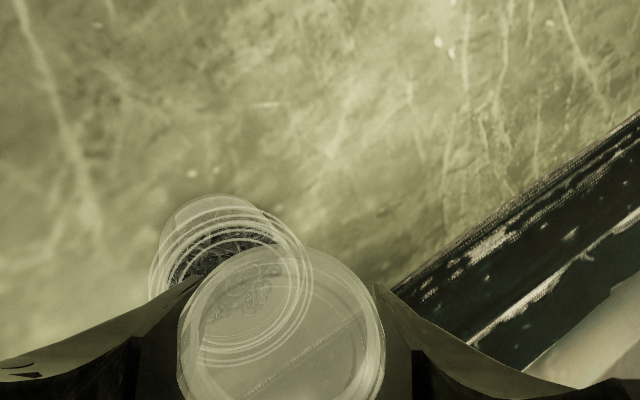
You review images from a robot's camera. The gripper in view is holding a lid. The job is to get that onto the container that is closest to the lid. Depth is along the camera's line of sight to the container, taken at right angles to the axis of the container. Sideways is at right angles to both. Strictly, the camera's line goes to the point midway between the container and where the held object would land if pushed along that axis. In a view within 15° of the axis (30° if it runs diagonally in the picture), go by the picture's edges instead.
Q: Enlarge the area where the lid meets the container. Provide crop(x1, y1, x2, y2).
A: crop(60, 70, 390, 400)
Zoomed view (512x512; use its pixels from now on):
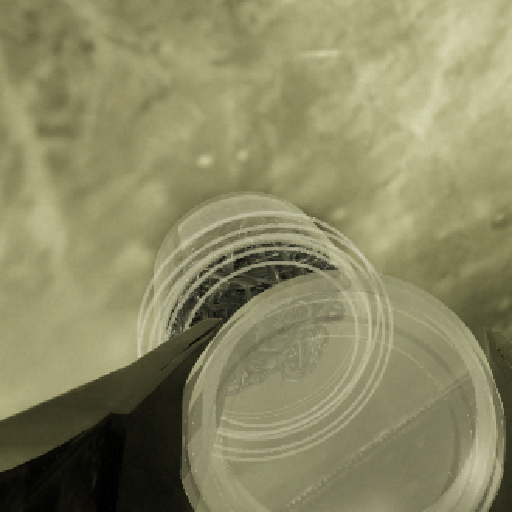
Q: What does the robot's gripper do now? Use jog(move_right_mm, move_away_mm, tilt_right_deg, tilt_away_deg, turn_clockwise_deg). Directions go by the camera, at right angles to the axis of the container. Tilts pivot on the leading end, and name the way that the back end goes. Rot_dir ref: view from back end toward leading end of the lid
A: jog(-7.3, -4.5, 18, 12, 0)
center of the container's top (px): (274, 347)
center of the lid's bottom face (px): (346, 415)
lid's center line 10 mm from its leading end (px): (341, 442)
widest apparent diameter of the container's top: 217 px
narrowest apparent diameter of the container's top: 185 px
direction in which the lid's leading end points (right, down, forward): [-0.01, -0.16, 0.99]
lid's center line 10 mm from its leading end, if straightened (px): (361, 444)
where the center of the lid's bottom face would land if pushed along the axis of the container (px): (310, 347)
